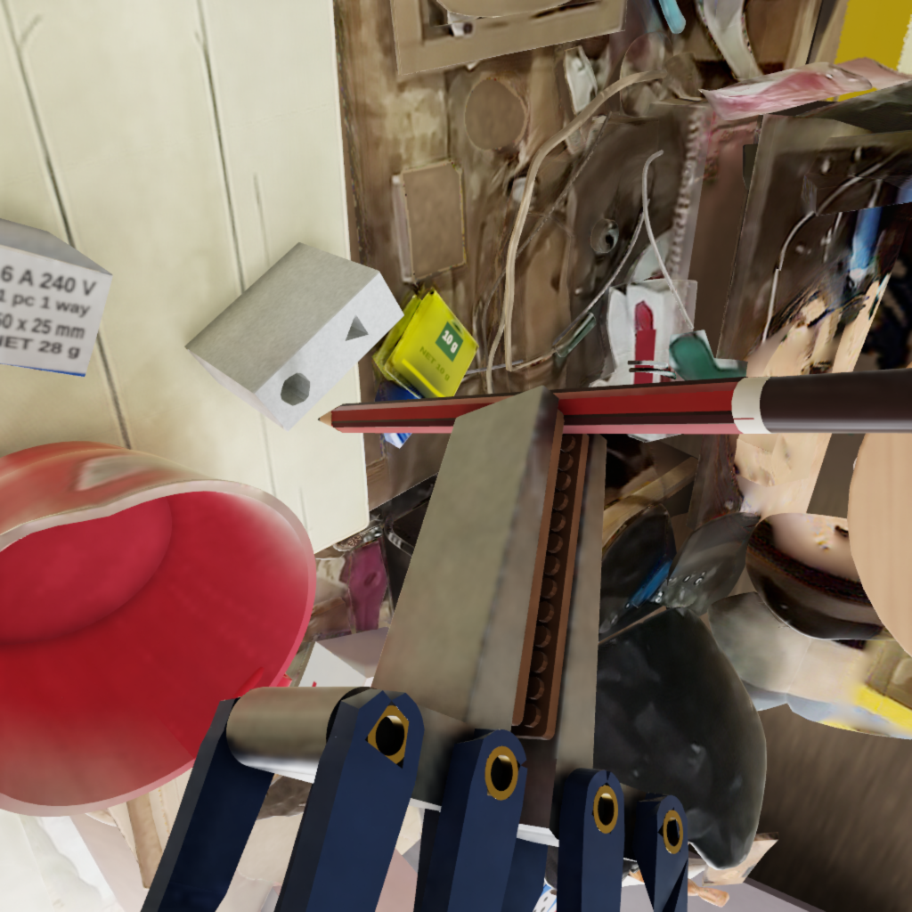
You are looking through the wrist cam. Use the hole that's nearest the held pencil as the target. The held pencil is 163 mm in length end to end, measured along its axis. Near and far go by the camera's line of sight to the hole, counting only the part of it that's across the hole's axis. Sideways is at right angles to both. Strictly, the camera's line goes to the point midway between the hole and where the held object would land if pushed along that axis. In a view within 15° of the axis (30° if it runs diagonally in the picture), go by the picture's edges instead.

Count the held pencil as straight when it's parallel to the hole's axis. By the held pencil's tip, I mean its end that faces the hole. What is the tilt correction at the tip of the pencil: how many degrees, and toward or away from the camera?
18° toward the camera

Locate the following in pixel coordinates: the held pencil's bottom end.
(318, 419)

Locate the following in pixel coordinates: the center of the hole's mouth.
(295, 389)

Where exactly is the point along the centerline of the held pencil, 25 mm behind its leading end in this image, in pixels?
(359, 418)

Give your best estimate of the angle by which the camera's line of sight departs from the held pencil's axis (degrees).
26

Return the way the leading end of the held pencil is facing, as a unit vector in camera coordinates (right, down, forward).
[-0.61, -0.03, 0.80]

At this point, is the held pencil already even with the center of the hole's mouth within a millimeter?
No

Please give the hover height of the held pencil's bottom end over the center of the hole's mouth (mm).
17.3

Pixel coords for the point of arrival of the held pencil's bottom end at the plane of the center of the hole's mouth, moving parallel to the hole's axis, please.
(288, 399)

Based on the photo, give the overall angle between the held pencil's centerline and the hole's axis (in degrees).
23
